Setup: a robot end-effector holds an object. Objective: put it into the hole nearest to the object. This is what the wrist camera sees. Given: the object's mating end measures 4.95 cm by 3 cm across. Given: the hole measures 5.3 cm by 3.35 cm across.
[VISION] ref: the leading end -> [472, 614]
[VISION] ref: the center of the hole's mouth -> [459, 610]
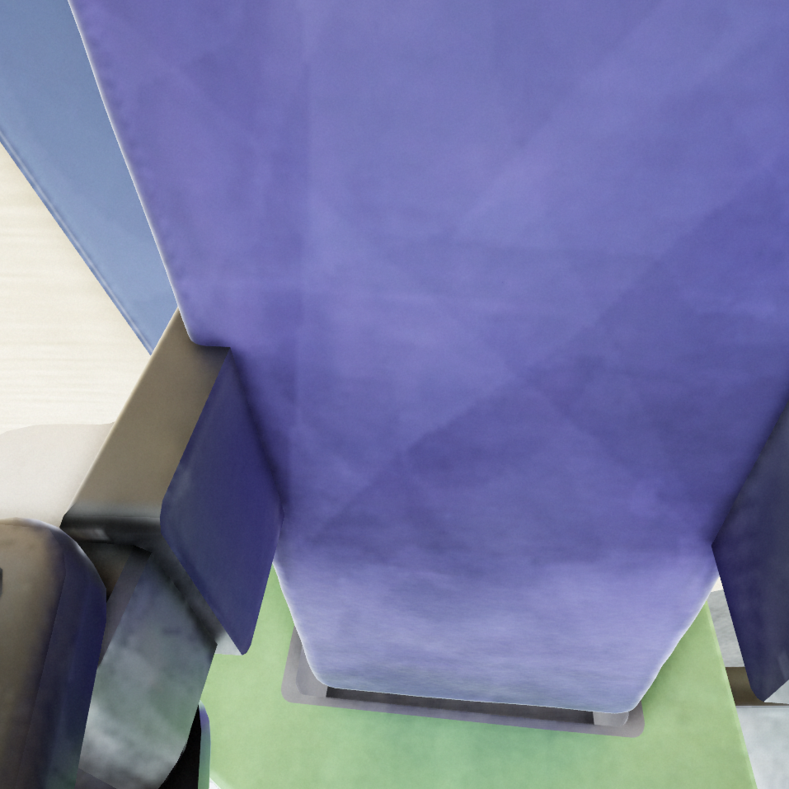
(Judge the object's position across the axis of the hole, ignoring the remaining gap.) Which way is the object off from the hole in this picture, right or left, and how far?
Right, 2 mm
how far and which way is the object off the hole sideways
2 mm right
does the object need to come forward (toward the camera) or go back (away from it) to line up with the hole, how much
back, 2 mm
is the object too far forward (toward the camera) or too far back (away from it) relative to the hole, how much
too far forward, 2 mm
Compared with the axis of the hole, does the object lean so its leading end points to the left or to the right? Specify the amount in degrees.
Left, 1°
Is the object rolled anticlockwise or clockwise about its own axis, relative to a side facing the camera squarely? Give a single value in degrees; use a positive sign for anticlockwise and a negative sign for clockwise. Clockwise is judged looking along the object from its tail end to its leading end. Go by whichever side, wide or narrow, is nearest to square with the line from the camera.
3
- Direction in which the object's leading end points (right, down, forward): [0.04, 0.72, 0.70]
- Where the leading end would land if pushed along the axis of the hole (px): [471, 620]
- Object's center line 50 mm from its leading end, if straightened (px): [484, 404]
